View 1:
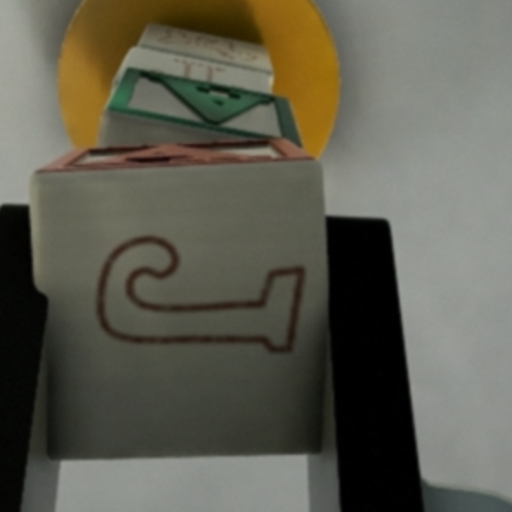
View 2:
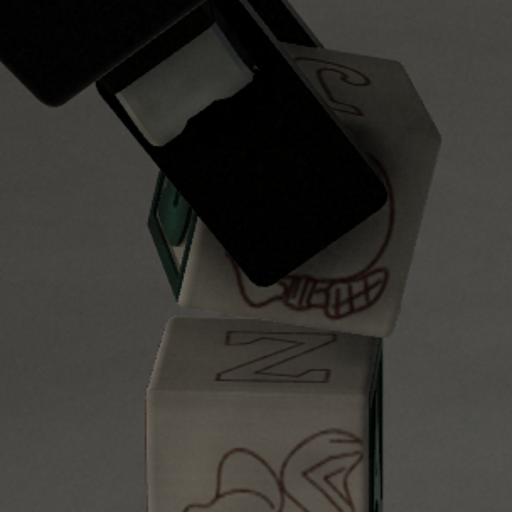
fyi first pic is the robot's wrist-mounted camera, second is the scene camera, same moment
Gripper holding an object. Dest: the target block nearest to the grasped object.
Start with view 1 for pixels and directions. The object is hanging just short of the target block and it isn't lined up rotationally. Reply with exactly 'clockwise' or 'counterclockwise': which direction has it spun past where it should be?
counterclockwise
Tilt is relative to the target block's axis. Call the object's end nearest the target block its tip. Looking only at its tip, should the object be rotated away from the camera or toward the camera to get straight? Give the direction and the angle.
Toward the camera, 13°
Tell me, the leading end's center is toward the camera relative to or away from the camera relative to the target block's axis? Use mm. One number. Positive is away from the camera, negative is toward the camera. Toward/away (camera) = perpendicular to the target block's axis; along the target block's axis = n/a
0
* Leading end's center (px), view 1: (184, 253)
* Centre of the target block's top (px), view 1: (184, 225)
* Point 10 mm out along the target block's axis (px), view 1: (181, 253)
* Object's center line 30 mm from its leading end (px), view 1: (180, 313)
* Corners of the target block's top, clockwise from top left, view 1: (101, 107), (308, 148), (263, 336), (69, 296)
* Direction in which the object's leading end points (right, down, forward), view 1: [0.06, -0.04, 1.00]
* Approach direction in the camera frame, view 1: [0.09, -0.26, 0.96]
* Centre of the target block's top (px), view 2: (265, 354)
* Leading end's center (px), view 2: (267, 283)
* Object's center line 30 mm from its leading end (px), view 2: (316, 80)
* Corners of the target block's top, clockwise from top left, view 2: (165, 313), (384, 318), (370, 396), (142, 391)
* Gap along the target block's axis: 10 mm
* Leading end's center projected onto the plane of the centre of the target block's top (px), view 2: (267, 355)
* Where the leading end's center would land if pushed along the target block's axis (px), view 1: (187, 223)
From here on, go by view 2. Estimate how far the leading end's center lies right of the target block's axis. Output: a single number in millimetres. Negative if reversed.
0
